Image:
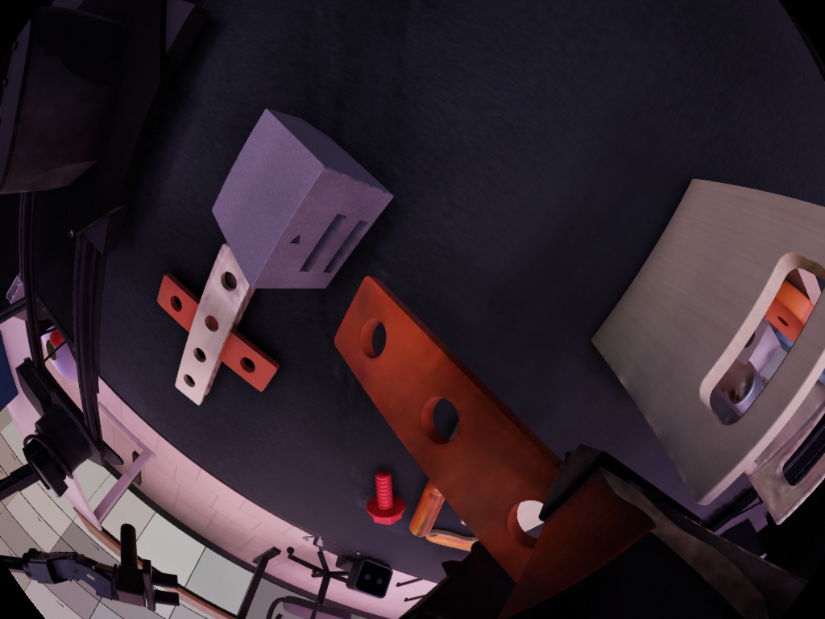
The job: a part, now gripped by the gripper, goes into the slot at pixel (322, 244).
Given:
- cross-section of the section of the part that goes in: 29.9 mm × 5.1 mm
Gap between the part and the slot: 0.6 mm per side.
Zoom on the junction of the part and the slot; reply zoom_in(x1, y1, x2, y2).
zoom_in(150, 119, 650, 619)
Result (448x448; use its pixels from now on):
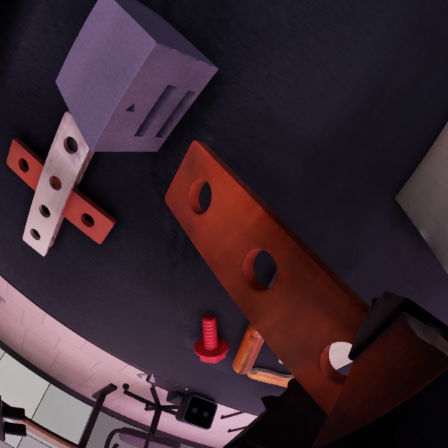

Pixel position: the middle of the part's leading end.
(182, 170)

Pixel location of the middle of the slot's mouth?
(154, 112)

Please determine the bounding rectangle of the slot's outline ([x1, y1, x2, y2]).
[133, 84, 176, 136]

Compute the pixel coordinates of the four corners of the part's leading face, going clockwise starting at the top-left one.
(193, 138), (203, 141), (173, 199), (163, 198)

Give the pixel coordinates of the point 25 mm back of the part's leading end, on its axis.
(213, 209)

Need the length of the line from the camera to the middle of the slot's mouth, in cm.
14.1 cm

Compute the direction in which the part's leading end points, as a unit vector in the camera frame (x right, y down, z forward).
[-0.55, -0.55, 0.63]

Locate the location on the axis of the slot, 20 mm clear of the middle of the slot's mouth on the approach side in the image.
(177, 141)

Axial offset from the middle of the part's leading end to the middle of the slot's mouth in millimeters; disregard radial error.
34.3 mm

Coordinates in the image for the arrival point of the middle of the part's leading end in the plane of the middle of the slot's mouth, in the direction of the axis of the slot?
(141, 116)

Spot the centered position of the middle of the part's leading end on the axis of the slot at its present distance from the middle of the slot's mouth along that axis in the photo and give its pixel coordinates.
(195, 164)

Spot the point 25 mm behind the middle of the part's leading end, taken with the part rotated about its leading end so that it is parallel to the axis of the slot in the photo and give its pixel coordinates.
(219, 218)

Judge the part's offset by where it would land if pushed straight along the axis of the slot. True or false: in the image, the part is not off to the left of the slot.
False

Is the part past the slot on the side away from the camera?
No

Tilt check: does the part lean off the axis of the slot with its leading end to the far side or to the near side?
Far side

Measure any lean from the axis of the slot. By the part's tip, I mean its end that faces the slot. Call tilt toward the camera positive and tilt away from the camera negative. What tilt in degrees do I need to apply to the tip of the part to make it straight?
+22°

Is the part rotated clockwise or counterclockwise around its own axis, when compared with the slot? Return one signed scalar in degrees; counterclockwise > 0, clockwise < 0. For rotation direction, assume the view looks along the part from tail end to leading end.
2
